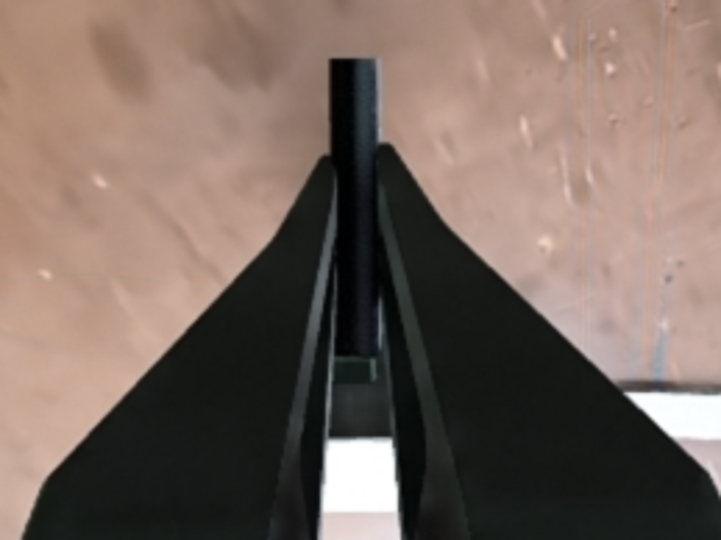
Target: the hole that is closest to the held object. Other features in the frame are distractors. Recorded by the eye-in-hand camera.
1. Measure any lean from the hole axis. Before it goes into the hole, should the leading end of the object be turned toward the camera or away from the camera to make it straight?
away

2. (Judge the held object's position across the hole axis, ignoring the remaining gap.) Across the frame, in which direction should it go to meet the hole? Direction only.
left

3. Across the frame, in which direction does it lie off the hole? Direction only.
right

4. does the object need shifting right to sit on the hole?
no

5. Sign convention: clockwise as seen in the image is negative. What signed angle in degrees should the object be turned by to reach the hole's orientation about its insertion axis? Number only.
9

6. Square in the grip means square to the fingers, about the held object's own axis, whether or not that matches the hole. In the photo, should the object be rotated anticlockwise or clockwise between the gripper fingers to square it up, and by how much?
It should be rotated 7° anticlockwise between the fingers.

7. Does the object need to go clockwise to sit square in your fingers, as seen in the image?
No
